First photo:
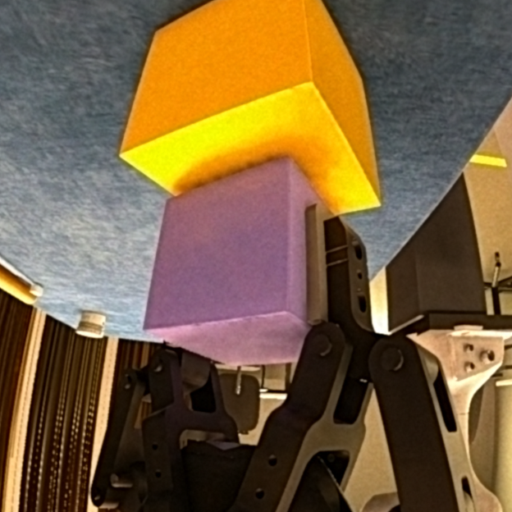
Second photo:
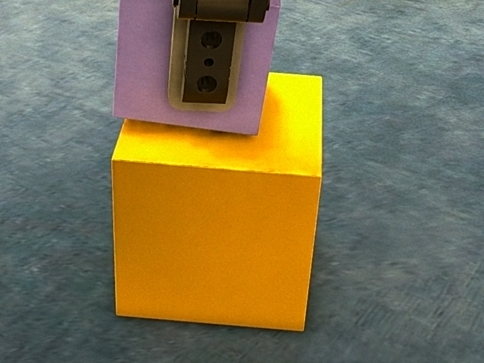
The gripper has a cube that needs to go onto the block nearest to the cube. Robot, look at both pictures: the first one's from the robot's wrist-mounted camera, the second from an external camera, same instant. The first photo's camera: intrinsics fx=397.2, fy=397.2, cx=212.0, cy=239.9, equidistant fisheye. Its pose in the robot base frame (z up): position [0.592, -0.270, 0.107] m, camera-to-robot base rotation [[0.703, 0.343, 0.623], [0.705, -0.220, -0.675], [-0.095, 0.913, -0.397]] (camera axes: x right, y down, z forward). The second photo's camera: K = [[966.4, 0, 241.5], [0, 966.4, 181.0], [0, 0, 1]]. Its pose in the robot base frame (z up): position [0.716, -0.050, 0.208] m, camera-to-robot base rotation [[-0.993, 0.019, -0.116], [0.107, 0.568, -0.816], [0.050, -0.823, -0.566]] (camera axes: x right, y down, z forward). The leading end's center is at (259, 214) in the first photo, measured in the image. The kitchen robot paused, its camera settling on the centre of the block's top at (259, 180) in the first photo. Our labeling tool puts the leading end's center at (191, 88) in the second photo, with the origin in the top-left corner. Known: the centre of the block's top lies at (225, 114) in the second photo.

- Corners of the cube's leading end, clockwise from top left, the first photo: (165, 198), (288, 153), (346, 230), (240, 256)

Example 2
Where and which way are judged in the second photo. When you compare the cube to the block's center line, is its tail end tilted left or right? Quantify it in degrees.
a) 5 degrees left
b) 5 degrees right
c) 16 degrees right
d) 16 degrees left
b
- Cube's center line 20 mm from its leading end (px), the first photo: (257, 263)
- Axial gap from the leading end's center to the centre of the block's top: 6 mm

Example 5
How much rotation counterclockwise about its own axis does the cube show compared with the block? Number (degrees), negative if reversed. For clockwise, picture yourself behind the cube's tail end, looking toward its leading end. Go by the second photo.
2

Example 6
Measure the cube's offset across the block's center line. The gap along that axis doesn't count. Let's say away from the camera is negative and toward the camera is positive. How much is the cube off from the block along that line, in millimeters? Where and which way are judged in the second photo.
-8 mm

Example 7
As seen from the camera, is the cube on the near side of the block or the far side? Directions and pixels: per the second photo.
far

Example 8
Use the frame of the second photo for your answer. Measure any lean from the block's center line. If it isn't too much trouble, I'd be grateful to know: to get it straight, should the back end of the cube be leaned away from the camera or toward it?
Away

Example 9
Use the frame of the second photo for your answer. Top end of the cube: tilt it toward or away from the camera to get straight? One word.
away
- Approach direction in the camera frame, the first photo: [0.09, -0.91, 0.40]
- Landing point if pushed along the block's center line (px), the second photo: (190, 101)
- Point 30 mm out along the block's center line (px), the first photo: (255, 261)
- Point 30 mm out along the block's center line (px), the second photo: (228, 38)
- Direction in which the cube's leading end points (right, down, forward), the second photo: [-0.13, 0.78, 0.61]
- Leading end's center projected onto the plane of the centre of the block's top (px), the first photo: (260, 201)
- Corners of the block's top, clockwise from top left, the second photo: (143, 61), (322, 75), (322, 176), (110, 159)
